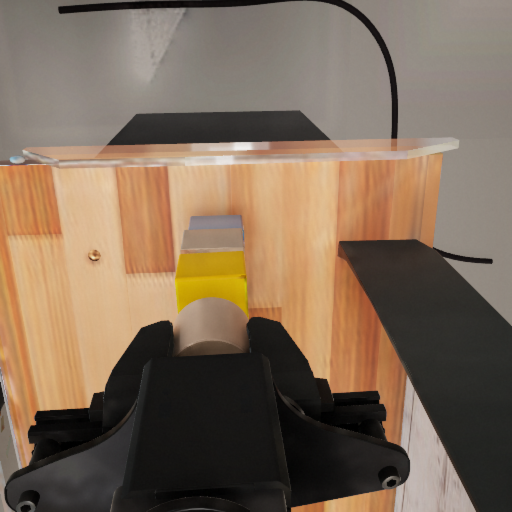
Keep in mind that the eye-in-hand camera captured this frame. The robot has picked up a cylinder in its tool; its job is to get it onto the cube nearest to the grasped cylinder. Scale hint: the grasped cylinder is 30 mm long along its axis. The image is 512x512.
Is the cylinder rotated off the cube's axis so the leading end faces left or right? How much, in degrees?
1 degree left
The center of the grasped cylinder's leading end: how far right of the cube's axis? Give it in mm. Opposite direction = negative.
-0.3
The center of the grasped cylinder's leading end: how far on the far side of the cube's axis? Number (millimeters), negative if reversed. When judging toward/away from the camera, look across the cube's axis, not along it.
-3.2
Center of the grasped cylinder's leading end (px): (211,331)
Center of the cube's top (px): (212,308)
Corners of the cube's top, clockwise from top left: (173,279), (247,275), (249,336), (179,340)
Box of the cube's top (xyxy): [173, 275, 249, 340]
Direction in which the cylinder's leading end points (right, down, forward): [-0.07, -0.38, 0.92]
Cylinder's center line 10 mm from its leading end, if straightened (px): (211,345)
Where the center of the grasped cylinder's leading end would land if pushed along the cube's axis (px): (212,301)
